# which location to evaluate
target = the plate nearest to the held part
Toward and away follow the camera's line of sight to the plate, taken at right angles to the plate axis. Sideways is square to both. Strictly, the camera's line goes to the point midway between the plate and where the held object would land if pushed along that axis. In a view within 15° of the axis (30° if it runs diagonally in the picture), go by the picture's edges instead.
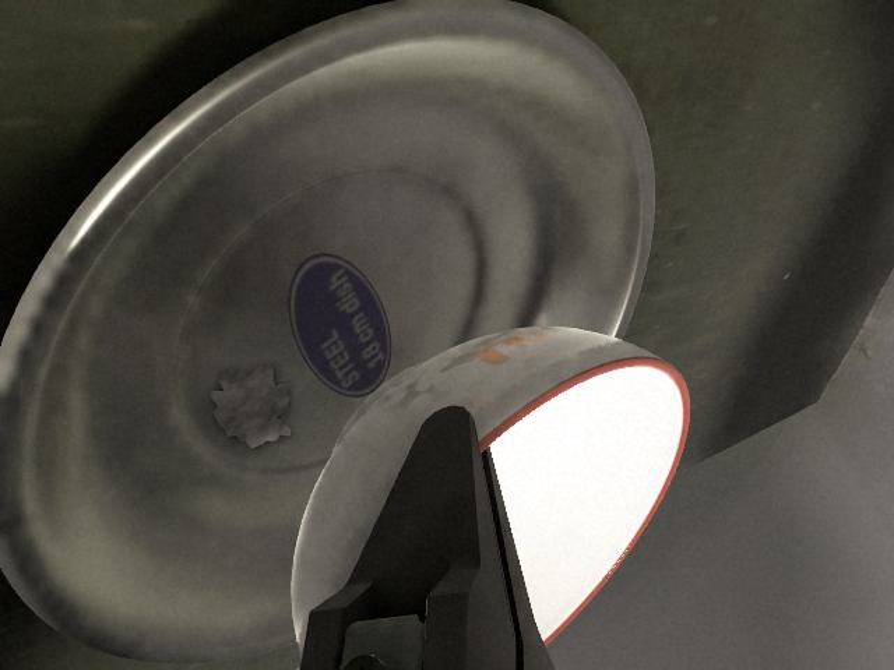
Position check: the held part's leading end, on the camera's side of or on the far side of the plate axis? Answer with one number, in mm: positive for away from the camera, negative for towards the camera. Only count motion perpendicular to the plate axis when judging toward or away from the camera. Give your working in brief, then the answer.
Leading end at (408, 437), plate at (401, 388)
Gap along the axis ≈ 9.6 mm
Pushed straight in, it lands at (383, 410)
Its miss has a component of 3.2 px away from the camera
Scale that way ≈ 2.73 px/mm
Offset = 3.2 / 2.73 = 1.2 mm
So: 1.2
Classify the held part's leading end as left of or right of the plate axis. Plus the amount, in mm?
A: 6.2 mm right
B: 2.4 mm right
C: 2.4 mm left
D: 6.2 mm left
D
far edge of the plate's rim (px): (505, 500)
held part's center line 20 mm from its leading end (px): (468, 497)
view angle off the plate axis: 53°
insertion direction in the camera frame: [-0.60, -0.52, 0.60]
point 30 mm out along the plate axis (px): (488, 475)
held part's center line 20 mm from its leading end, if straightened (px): (467, 498)
